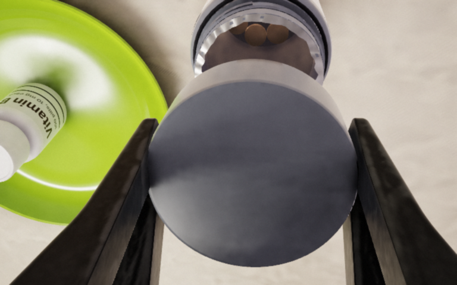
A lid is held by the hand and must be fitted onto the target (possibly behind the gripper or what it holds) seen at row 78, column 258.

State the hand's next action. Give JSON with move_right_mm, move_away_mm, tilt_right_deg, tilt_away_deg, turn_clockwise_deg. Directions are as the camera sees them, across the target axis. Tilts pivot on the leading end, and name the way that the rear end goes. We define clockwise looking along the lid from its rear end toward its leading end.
{"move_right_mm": 0.1, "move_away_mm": -7.8, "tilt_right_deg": 1, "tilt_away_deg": 7, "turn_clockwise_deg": 0}
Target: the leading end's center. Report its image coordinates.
x=252, y=150
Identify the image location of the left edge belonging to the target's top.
x=193, y=74
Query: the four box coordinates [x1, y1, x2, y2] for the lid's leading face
[161, 59, 347, 227]
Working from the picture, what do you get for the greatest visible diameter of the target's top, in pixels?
130
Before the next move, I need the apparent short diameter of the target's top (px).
120
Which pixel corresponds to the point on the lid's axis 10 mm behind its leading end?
x=251, y=167
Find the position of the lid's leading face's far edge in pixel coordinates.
x=247, y=227
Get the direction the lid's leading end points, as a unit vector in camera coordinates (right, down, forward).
[0.09, -0.41, 0.91]
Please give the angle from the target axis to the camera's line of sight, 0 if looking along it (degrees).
23
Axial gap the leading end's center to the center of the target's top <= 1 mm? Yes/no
No
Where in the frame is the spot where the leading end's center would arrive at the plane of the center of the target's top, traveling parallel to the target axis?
x=256, y=101
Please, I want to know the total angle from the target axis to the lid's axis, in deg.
7
